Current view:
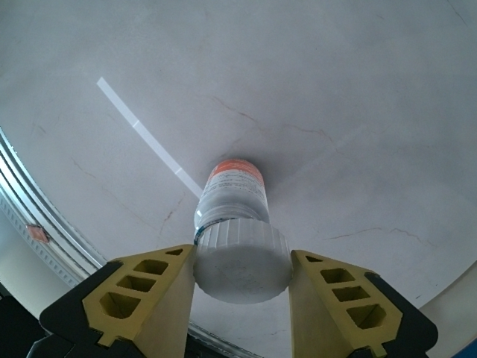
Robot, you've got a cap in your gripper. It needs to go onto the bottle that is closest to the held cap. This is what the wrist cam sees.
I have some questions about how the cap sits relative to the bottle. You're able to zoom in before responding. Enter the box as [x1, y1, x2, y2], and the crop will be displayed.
[170, 150, 350, 330]
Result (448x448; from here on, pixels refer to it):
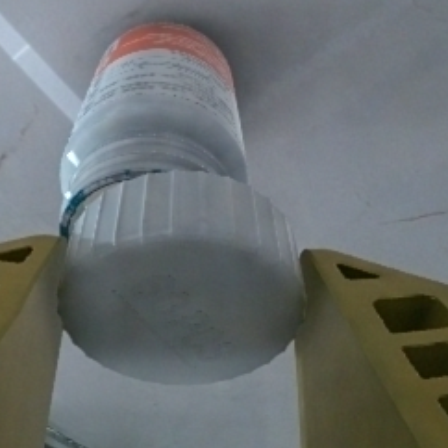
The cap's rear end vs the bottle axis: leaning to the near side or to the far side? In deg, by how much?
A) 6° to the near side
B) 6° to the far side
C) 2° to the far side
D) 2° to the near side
C
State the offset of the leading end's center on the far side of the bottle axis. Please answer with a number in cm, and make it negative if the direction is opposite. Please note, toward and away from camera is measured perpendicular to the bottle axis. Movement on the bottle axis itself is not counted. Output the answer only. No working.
-0.30
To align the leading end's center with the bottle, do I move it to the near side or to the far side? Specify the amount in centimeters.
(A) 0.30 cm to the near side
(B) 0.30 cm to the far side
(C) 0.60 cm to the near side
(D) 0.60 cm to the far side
B
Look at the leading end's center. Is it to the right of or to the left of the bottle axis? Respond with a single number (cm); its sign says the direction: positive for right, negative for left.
0.69
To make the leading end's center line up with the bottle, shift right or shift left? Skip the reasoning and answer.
left
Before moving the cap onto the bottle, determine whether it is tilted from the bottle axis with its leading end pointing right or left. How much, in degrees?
1° left
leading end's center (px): [182, 260]
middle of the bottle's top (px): [147, 245]
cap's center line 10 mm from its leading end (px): [181, 300]
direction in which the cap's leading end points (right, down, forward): [0.03, -0.43, 0.90]
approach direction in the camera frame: [0.04, -0.39, 0.92]
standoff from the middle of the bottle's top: 0.69 cm
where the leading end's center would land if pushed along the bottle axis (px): [183, 236]
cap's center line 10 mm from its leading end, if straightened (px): [181, 299]
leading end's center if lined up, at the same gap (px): [144, 269]
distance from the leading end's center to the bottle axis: 0.75 cm
